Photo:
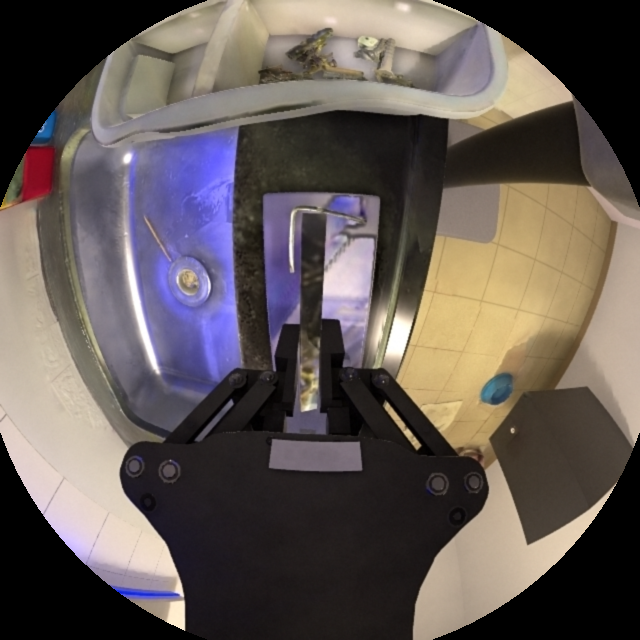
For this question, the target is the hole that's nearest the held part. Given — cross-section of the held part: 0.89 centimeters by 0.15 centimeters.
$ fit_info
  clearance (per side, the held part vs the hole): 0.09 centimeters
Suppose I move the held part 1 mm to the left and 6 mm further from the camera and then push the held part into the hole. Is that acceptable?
No. Swing the held part's tail end 2 degrees to the left, pivoting on its leading end. Turn it 25 degrees clockwise, as seen from its tail end. Then make that move, and slide it straight in.
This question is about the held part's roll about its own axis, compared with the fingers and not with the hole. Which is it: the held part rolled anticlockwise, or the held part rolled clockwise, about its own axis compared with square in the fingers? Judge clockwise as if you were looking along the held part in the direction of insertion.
Anticlockwise
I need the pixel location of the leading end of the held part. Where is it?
x=308, y=409
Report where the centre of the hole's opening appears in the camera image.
x=307, y=431
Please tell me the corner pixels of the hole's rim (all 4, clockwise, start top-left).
x=299, y=428, x=316, y=429, x=315, y=434, x=298, y=432
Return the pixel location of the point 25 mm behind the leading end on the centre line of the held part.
x=309, y=373
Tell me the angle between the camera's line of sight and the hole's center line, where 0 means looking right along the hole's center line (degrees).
36
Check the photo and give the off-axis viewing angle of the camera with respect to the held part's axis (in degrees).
41
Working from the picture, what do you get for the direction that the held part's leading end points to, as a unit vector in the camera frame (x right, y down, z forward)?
[-0.04, 0.89, 0.46]
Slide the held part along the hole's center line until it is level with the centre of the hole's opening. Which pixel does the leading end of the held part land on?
x=310, y=439
